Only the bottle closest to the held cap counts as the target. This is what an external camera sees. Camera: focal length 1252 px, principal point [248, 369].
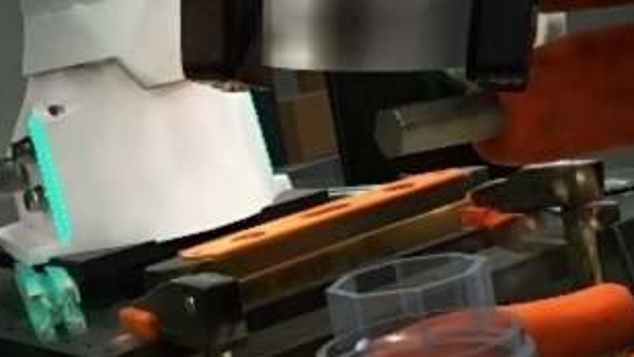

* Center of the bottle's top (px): [405, 274]
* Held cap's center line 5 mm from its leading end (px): [365, 23]
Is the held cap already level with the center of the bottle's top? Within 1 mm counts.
No
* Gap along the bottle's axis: 27.7 mm
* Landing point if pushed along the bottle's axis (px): [402, 273]
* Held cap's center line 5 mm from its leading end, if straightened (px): [357, 23]
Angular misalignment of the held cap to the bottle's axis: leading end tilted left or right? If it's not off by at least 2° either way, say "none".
Left
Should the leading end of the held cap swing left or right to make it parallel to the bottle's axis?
Right
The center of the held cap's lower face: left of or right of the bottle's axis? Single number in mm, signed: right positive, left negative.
-0.4
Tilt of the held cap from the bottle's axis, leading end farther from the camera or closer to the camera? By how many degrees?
1° farther
